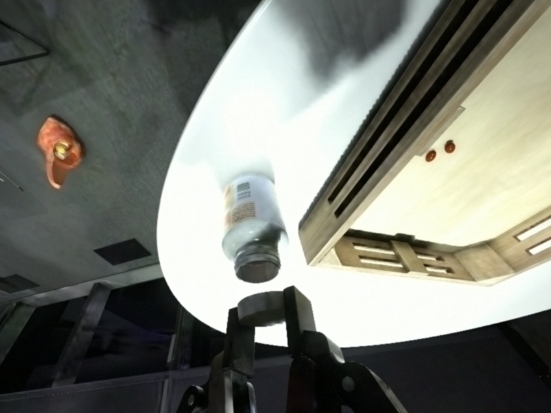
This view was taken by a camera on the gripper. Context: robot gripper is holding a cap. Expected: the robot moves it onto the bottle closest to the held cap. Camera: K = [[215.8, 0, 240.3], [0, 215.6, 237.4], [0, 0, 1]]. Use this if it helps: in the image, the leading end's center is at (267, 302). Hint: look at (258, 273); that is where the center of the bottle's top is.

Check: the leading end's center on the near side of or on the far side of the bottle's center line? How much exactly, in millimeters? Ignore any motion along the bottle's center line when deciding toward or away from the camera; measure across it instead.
6.7 mm to the near side

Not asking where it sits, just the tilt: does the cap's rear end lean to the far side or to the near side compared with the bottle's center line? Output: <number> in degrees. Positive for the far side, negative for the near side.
6.1

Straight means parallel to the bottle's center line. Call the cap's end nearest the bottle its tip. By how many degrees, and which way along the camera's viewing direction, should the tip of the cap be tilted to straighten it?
6.1° away from the camera

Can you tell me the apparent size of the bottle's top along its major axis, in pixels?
46

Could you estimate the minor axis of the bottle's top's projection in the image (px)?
24

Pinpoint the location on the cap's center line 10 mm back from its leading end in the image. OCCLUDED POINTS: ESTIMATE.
(270, 317)

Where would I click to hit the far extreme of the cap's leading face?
(268, 311)

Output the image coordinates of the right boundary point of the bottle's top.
(281, 270)

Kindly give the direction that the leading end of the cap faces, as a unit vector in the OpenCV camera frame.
[-0.09, -0.81, 0.57]

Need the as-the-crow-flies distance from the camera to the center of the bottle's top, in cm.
16.7 cm

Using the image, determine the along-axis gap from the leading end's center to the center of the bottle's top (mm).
26.8

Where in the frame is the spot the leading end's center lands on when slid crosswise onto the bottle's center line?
(261, 307)

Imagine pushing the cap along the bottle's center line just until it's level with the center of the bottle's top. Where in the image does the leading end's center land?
(263, 267)

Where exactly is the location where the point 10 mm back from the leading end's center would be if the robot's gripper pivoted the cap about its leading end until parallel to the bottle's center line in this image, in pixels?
(269, 317)
